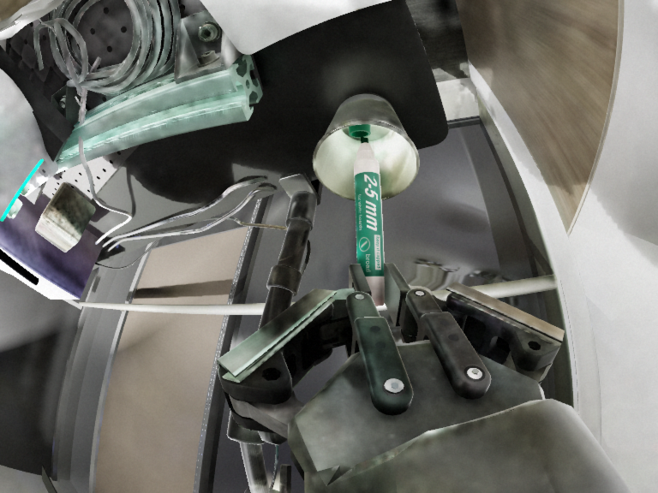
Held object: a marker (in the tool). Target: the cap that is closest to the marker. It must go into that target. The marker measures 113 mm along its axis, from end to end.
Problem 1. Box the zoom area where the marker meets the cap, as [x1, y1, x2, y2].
[300, 100, 400, 200]
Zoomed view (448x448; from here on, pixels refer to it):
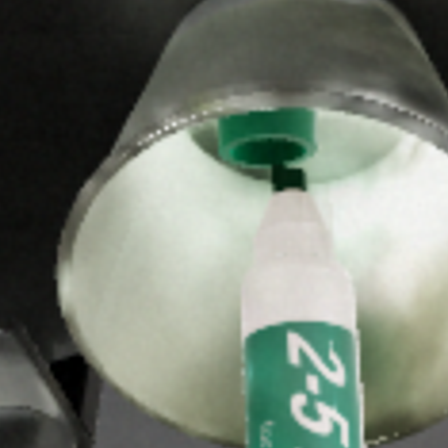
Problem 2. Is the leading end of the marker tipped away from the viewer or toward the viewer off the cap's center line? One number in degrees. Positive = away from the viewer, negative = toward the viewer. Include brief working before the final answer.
If it were straight, the marker would be seen about 69° from end-on
It's seen about 59° from end-on
Its tail end leans 69 - 59 = 10° toward the viewer, so its leading end points away from the viewer
Answer: 10
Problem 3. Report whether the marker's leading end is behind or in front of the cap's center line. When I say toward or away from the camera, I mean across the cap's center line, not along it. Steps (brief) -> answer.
Leading end at [284, 165], cap at [268, 152]
Gap along the axis ≈ 6.1 mm
Pushed straight in, it lands at [282, 129]
Its miss has a component of 21.8 px toward the viewer
Scale that way ≈ 2.26 px/mm
Offset = 21.8 / 2.26 = 9.6 mm
Answer: in front
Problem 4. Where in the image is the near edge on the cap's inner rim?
[267, 138]
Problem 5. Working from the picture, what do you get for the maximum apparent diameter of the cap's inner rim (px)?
75 px
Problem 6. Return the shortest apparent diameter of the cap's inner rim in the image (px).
27 px
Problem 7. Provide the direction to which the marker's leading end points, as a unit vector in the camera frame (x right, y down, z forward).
[-0.01, -0.99, 0.16]
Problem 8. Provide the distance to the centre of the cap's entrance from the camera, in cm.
21.3 cm
